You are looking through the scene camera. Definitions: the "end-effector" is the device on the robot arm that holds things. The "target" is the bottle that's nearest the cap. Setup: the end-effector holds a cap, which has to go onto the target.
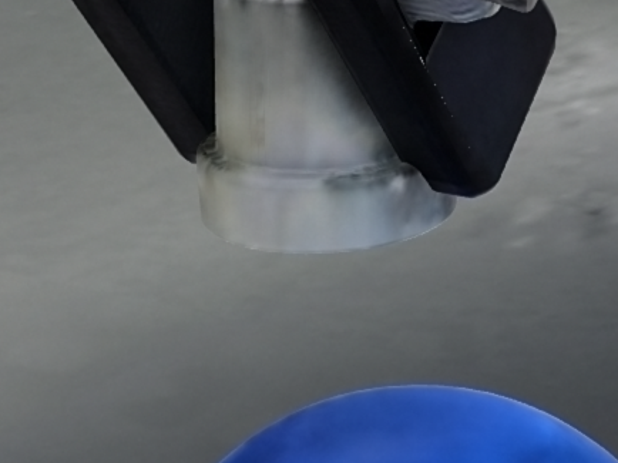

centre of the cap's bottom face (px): (329, 211)
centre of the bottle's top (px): (387, 407)
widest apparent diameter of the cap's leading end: 257 px
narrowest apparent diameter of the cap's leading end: 84 px
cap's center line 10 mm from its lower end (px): (323, 115)
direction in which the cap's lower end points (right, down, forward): [0.05, 0.93, 0.37]
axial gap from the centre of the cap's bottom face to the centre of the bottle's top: 20.5 mm
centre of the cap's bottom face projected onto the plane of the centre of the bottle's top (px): (346, 398)
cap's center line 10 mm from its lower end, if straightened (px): (321, 117)

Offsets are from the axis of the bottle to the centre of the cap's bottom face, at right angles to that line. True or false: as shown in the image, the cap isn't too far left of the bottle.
False

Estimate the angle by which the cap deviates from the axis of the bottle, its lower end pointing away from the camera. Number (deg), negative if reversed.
-4

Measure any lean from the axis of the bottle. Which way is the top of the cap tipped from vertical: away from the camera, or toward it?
away

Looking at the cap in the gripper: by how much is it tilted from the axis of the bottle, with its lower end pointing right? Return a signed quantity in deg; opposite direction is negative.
-1

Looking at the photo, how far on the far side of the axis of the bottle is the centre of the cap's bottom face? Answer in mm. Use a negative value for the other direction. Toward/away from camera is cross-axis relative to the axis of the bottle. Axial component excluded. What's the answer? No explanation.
3.0

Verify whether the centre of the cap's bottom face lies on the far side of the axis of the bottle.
yes
